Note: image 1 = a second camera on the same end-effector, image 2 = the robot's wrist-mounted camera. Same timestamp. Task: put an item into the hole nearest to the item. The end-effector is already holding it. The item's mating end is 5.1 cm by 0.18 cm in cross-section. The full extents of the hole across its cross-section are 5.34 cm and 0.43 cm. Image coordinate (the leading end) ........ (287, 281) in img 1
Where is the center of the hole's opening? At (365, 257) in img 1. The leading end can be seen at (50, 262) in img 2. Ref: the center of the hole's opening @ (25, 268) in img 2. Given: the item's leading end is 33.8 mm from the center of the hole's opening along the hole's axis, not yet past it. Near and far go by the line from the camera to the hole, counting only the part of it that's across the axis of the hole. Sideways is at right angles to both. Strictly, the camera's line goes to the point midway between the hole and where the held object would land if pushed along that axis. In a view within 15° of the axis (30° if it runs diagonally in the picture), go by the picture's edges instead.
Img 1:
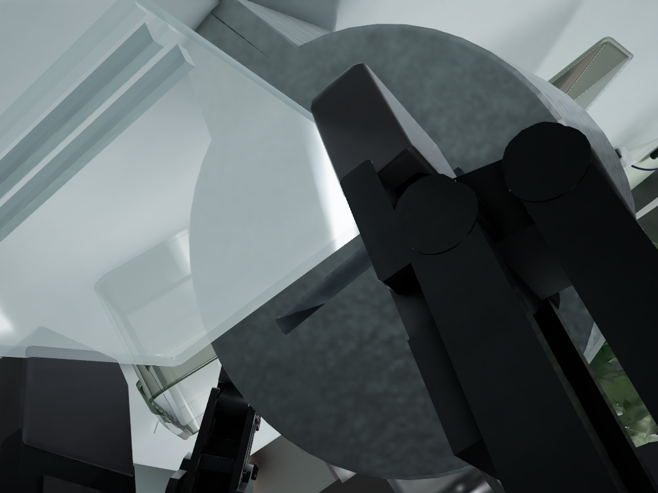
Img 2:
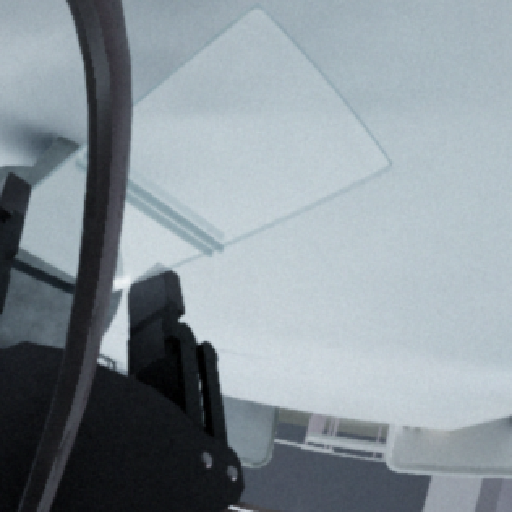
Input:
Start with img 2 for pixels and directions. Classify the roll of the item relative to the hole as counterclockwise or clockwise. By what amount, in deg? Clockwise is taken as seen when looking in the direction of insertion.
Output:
1 degree clockwise

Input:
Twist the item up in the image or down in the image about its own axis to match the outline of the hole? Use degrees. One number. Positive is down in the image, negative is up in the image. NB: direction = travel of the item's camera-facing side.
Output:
1

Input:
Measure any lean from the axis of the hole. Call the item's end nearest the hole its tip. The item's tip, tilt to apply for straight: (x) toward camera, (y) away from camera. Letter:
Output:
y

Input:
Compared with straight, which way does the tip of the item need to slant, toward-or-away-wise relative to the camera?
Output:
Away from the camera

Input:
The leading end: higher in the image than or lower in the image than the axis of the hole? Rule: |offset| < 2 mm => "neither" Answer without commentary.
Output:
Lower

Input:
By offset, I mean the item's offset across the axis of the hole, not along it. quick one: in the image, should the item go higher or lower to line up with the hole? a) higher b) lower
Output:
a
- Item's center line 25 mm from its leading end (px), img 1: (188, 253)
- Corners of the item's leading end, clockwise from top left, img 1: (175, 357), (410, 184), (416, 193), (179, 366)
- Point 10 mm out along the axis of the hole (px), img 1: (342, 262)
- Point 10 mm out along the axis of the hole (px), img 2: (30, 265)
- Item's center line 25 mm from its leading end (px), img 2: (90, 239)
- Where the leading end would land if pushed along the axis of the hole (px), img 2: (27, 273)
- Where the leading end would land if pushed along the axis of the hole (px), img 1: (376, 259)
